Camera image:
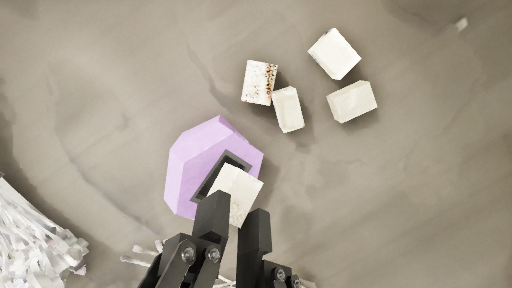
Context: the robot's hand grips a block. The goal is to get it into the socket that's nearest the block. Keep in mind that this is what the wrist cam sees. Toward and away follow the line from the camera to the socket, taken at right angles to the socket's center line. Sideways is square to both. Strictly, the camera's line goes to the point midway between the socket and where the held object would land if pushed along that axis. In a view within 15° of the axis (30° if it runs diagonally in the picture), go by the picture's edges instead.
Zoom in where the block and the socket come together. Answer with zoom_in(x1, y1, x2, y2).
zoom_in(140, 100, 280, 240)
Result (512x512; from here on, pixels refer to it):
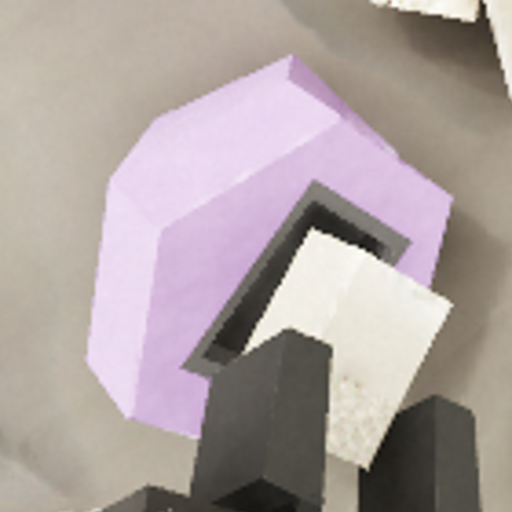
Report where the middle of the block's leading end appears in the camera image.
(313, 331)
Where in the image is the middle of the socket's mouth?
(303, 300)
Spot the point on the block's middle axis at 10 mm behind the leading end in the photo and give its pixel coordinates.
(351, 353)
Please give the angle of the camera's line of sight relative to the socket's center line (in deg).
46°
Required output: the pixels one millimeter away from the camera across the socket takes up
4.4
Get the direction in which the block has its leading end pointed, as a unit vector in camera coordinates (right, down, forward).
[-0.59, -0.15, 0.79]
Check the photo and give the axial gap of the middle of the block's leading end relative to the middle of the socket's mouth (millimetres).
16.8 mm
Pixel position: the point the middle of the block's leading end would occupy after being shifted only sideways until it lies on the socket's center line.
(363, 357)
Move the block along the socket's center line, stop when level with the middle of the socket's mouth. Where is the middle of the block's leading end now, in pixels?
(253, 274)
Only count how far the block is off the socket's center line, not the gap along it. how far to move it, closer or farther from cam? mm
farther, 11.9 mm
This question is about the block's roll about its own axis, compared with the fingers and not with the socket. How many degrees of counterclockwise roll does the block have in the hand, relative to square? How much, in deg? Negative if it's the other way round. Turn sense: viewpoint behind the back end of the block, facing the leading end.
-1
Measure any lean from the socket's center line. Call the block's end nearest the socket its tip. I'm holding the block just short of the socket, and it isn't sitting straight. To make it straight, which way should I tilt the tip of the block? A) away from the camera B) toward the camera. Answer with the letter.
B
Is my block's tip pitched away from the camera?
Yes.
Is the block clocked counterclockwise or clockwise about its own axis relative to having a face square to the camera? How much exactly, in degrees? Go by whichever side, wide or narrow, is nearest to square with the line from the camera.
counterclockwise, 2°
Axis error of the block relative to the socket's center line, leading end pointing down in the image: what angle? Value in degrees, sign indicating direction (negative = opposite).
8
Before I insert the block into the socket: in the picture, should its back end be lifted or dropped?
Dropped
